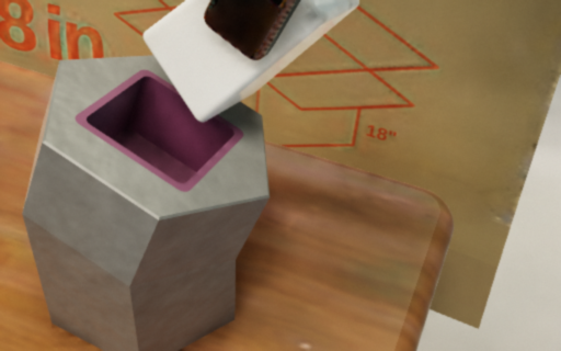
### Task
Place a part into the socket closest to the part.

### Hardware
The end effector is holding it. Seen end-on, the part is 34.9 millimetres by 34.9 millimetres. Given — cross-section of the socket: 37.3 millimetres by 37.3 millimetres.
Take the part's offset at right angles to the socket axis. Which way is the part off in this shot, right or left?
It's off to the right.
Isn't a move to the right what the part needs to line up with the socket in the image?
No
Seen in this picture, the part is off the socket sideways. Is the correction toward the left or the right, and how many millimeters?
Toward the left, 3 mm
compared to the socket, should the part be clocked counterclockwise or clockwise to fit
counterclockwise
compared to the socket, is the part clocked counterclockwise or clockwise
clockwise
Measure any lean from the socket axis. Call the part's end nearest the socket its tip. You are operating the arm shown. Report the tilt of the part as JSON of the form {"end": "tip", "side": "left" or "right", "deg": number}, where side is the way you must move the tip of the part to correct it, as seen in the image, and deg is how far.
{"end": "tip", "side": "right", "deg": 22}
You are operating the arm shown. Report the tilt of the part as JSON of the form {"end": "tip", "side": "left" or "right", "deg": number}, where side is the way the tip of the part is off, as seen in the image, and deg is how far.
{"end": "tip", "side": "left", "deg": 22}
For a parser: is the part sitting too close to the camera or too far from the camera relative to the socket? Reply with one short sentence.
It is too far from the camera.
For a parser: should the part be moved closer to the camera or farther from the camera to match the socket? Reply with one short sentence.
It should be moved closer to the camera.
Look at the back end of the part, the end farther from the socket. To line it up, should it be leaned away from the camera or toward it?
Away
